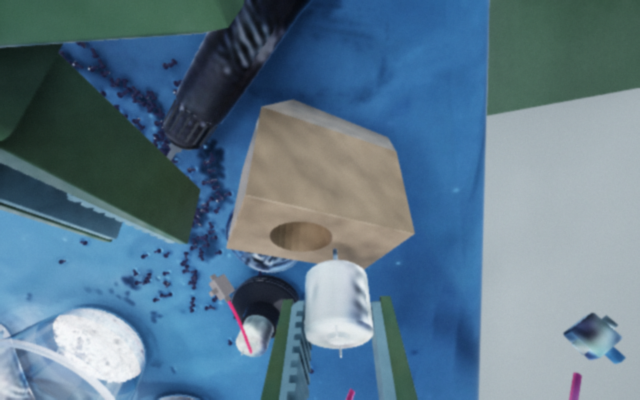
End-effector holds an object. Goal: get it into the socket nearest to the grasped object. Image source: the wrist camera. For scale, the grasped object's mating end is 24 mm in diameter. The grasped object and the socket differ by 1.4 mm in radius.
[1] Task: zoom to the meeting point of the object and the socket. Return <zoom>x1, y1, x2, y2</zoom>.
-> <zoom>140, 80, 460, 400</zoom>
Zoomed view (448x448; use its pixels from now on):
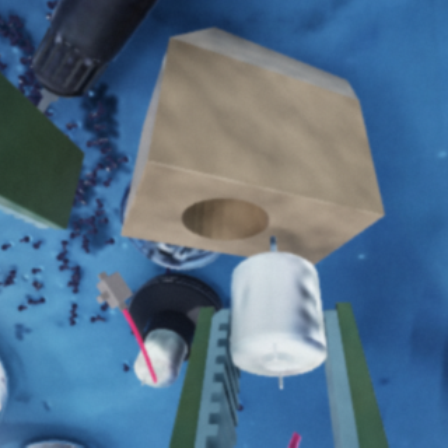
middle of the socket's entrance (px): (225, 221)
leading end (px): (273, 237)
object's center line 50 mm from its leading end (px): (280, 426)
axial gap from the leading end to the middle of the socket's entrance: 3.8 mm
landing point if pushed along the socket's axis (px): (272, 226)
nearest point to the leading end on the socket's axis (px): (225, 232)
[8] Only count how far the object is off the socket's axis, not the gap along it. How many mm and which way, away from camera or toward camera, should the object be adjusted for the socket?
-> 3.5 mm toward the camera.
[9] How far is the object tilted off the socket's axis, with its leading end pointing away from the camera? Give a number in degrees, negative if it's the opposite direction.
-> 11
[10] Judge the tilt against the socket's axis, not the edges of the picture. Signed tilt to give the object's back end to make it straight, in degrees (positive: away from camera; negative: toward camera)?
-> +11°
